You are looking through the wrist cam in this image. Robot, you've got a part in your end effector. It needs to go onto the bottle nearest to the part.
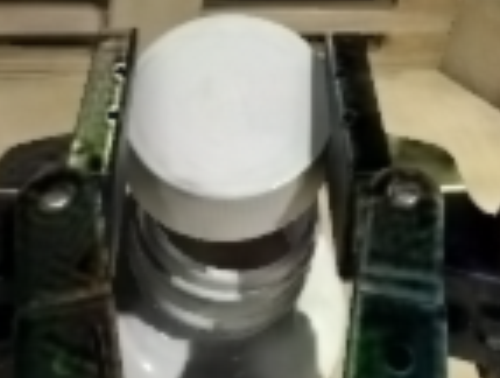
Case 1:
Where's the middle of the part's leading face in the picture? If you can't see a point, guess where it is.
(227, 138)
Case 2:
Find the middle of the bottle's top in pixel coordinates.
(231, 193)
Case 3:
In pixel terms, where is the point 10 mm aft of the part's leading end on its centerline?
(229, 101)
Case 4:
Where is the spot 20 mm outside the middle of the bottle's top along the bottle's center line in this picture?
(248, 114)
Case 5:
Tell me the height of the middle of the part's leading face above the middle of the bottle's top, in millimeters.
13 mm
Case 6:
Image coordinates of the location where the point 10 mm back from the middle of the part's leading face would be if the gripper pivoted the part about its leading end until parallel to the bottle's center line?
(236, 97)
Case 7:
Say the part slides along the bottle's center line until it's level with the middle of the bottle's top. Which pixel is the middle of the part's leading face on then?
(216, 190)
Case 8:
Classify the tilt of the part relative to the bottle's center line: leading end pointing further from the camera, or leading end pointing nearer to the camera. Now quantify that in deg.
further, 7°
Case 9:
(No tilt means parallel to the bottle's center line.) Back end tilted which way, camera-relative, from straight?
Toward the camera.
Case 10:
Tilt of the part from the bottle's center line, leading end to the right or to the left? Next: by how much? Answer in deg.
right, 6°
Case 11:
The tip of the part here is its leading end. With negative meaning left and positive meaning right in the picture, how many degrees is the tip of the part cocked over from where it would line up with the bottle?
6°
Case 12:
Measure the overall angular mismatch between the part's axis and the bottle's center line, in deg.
9°
